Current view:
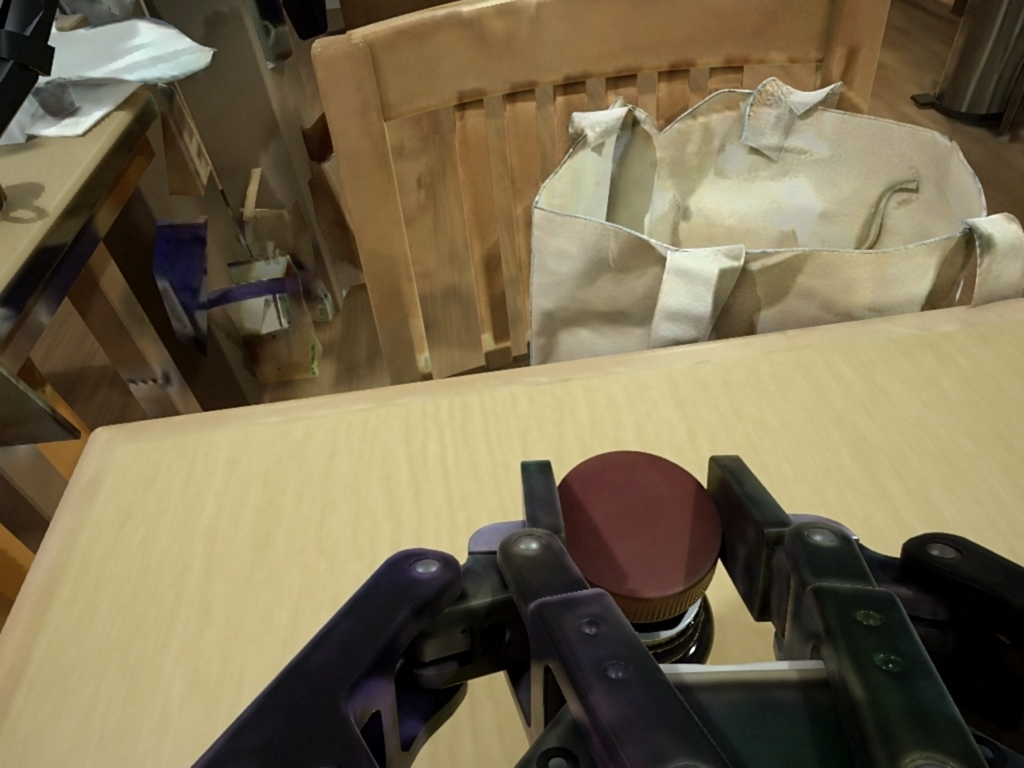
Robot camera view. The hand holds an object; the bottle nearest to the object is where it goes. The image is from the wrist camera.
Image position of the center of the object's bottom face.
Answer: [629, 541]
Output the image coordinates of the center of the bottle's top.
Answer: [637, 578]
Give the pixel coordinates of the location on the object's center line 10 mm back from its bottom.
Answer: [634, 519]
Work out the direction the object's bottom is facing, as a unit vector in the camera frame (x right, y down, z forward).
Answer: [0.01, 0.69, 0.73]
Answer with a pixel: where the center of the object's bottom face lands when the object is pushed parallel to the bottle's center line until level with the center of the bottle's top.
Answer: [625, 595]
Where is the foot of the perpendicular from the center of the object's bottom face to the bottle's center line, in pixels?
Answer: [643, 523]
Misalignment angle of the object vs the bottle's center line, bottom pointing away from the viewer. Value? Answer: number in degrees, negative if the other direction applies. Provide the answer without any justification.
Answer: +1
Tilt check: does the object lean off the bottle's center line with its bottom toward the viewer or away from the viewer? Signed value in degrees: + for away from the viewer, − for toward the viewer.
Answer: +1
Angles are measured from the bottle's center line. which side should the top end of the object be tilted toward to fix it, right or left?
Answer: left
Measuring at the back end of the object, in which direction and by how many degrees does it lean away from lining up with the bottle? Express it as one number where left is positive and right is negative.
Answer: -5°
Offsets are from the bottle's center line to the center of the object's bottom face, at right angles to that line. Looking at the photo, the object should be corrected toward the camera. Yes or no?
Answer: No
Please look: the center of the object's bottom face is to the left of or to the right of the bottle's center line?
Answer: Left
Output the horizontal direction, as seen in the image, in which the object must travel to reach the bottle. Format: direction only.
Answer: right
